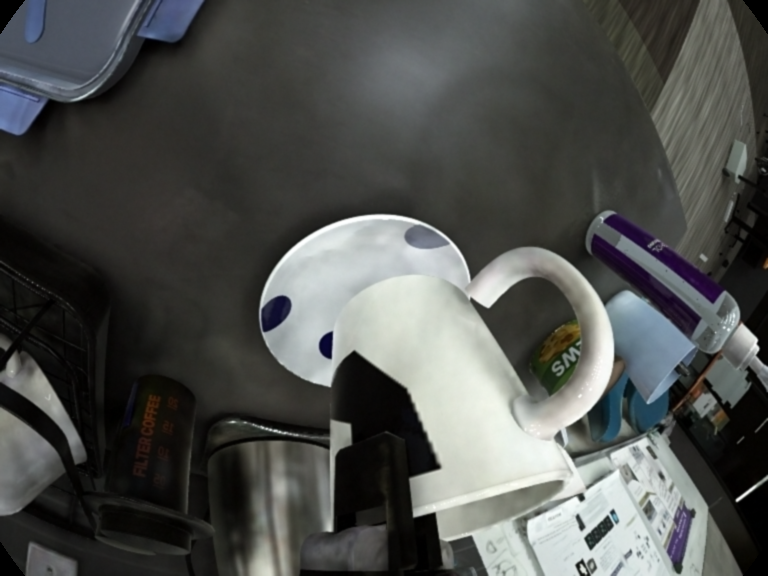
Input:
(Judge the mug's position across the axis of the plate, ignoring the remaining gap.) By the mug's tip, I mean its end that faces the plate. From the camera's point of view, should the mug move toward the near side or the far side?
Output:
Toward the far side.
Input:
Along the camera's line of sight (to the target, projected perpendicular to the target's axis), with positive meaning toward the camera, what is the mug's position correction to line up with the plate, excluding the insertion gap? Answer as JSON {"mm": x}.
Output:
{"mm": -9.2}
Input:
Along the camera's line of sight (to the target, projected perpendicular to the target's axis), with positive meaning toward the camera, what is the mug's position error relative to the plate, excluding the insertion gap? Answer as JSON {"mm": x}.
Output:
{"mm": 9.2}
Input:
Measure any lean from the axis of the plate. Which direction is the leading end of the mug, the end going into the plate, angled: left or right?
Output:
right
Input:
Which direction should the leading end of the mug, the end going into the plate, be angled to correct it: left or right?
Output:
left
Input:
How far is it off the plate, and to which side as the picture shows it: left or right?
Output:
15.6 mm to the right
